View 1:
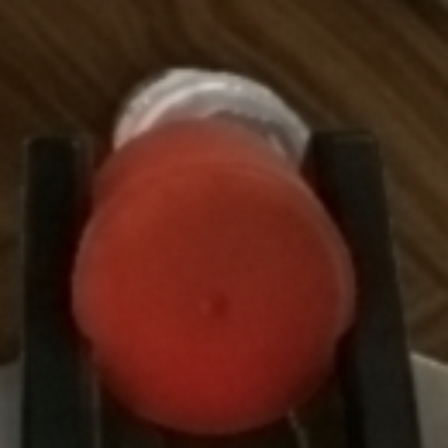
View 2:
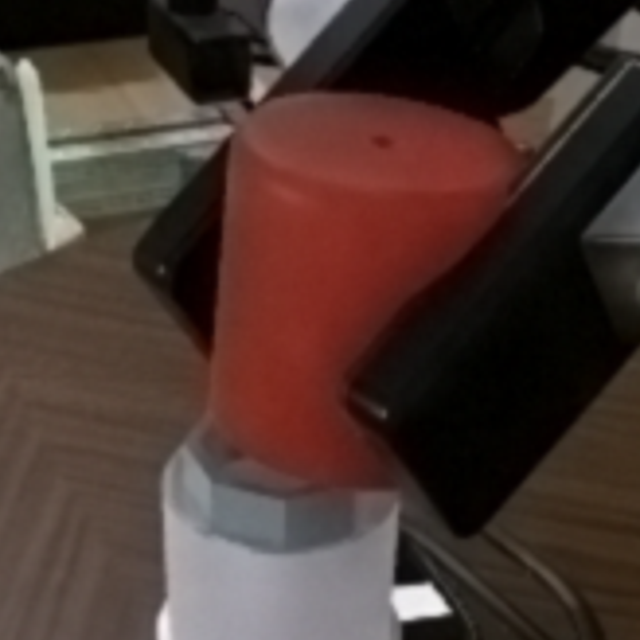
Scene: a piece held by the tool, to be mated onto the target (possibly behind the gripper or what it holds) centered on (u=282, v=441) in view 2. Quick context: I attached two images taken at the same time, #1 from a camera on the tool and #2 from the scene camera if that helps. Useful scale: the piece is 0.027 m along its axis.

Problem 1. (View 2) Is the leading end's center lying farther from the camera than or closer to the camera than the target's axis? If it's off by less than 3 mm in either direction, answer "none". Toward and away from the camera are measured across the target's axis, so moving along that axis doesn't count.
none
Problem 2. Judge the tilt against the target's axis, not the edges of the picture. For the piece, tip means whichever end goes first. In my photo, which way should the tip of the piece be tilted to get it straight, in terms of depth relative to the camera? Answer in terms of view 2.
Away from the camera
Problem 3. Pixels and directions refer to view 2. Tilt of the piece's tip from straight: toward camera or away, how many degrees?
Toward, 3.4°
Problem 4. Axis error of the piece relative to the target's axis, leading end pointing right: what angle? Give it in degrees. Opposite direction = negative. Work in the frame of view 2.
-4.7
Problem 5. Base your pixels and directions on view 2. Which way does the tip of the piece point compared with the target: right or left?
Left
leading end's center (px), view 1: (195, 234)
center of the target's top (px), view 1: (231, 190)
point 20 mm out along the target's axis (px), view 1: (252, 212)
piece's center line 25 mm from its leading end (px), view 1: (213, 301)
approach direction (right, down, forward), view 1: [0.00, -0.12, 0.99]
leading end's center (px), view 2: (348, 416)
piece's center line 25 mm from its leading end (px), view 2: (384, 158)
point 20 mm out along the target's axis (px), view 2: (284, 250)
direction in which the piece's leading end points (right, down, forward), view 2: [-0.14, 0.78, 0.61]
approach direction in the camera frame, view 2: [-0.05, 0.74, 0.67]
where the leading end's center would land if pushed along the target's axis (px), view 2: (346, 446)
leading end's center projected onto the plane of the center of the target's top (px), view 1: (193, 229)
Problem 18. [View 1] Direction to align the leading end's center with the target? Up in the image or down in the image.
up
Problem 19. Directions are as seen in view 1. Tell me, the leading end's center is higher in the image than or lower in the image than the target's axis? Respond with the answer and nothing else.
lower
